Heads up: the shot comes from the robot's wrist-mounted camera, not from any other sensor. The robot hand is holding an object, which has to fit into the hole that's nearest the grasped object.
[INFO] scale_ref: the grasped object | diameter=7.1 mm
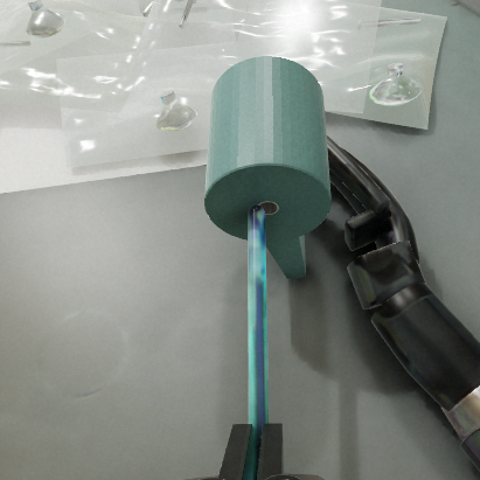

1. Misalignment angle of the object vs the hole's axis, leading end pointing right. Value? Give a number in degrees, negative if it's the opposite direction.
-0.8
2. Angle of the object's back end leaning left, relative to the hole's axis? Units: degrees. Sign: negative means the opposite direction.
-0.8
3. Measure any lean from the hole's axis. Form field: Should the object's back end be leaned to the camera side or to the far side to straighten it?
The back end should be leaned 4.6° to the camera side.
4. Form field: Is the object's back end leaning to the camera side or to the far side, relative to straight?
The back end leans 4.6° to the far side.
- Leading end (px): (256, 208)
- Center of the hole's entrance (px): (267, 208)
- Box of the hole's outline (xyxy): [257, 202, 277, 214]
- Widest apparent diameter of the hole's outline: 20 px
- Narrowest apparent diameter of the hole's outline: 12 px
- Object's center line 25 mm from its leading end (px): (257, 263)
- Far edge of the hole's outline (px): (267, 214)
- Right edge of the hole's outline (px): (277, 208)
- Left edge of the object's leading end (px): (248, 208)
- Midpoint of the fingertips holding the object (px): (259, 450)
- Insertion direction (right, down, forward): [0.00, -0.91, 0.42]
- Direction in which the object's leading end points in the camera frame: [-0.01, -0.94, 0.34]
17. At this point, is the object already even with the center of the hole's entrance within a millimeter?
Yes
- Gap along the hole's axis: 0.3 mm
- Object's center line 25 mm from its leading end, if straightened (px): (256, 261)
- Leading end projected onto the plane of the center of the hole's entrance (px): (256, 208)
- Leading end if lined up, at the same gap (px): (267, 208)
